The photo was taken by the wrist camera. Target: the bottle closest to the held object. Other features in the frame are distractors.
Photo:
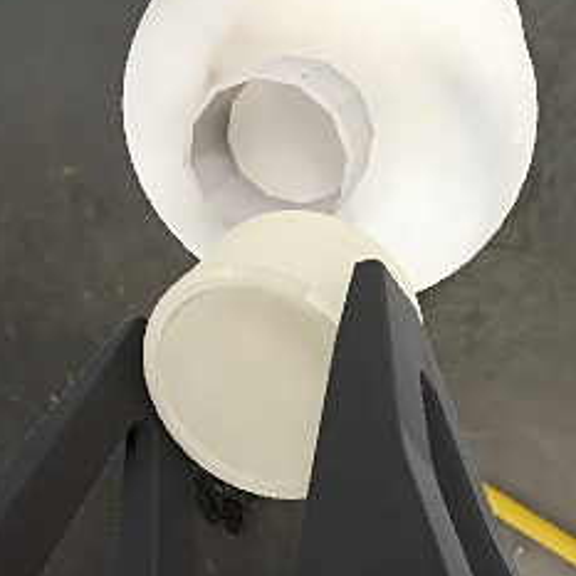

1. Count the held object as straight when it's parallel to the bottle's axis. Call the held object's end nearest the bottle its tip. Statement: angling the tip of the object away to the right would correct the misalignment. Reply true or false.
false
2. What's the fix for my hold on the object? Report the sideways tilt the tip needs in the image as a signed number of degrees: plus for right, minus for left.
-3°
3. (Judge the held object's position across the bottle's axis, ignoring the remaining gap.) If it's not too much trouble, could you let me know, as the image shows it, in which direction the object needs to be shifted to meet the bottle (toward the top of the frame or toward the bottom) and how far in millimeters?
Toward the top of the frame, 25.6 mm
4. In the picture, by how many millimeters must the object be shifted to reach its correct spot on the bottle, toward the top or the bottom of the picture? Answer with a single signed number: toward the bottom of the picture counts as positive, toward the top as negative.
-25.6 mm
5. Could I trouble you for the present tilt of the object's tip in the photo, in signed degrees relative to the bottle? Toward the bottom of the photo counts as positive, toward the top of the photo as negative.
+3°
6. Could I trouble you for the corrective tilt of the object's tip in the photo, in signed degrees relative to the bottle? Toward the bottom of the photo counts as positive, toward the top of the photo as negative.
-3°
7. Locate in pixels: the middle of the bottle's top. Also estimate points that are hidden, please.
[264, 159]
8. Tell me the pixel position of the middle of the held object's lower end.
[304, 317]
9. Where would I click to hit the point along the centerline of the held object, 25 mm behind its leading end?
[252, 387]
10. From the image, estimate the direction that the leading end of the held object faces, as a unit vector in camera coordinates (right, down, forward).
[0.40, -0.21, 0.89]
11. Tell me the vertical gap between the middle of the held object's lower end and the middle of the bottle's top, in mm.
7.9 mm
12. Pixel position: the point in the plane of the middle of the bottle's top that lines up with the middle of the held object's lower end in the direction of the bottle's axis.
[315, 298]
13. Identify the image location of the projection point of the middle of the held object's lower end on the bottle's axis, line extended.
[251, 171]
